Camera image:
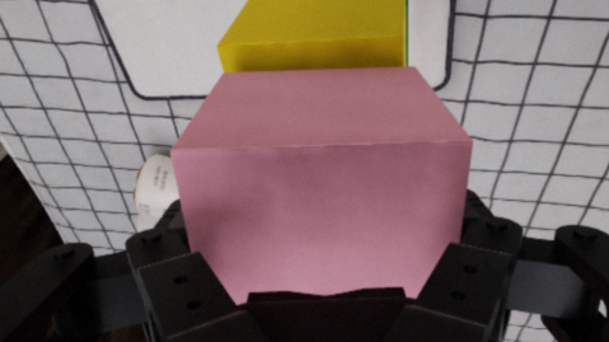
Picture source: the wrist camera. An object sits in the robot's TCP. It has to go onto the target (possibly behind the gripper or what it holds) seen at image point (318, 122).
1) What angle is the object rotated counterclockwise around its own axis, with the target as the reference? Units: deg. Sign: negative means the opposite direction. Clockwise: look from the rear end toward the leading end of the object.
-4.3
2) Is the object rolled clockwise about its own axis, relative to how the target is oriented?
Yes
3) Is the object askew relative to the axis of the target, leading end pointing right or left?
Left
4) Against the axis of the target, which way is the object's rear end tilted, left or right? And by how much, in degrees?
5.8° right
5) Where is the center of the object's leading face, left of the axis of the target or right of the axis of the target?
Right
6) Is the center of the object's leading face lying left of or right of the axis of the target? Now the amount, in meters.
0.005 m right
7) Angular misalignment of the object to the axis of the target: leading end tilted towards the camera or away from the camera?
Away
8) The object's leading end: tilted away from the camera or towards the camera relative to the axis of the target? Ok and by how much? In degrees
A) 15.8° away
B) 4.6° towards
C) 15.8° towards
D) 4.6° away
A
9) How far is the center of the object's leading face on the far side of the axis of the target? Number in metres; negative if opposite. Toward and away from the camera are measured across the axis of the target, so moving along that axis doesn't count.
0.005
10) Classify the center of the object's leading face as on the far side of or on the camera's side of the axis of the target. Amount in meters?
0.005 m to the far side
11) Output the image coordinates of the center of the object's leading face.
[322, 157]
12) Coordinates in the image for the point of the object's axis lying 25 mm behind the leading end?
[323, 187]
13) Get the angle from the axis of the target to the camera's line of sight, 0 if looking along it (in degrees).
35.5
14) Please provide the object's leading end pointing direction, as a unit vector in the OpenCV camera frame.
[-0.02, -0.47, 0.88]
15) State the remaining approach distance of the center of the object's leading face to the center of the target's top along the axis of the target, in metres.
0.016 m
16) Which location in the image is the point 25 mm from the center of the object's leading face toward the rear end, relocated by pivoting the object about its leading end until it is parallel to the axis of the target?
[312, 201]
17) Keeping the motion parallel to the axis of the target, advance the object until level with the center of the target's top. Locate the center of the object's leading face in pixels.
[327, 133]
